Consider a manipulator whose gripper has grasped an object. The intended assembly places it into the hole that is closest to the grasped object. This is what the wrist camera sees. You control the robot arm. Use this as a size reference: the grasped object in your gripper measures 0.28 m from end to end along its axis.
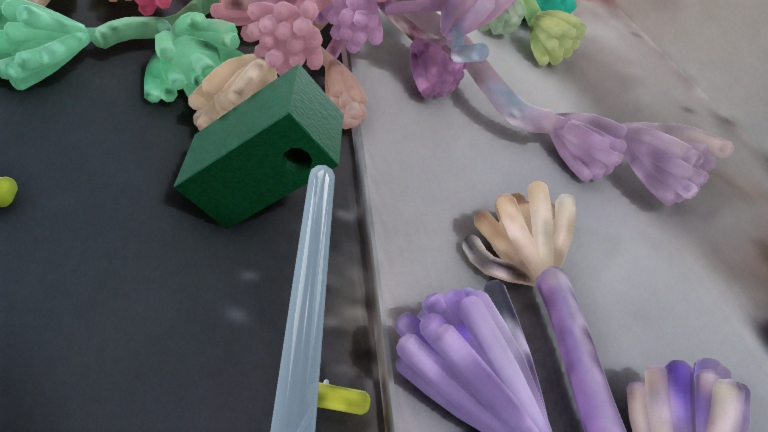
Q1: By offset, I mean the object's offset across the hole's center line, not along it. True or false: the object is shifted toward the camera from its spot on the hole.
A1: False
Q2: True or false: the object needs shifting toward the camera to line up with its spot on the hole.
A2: True
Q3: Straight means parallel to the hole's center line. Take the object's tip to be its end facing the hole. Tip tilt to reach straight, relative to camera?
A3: 9° toward the camera.
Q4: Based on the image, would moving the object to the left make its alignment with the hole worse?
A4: No
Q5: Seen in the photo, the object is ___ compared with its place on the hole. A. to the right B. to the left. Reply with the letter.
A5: A
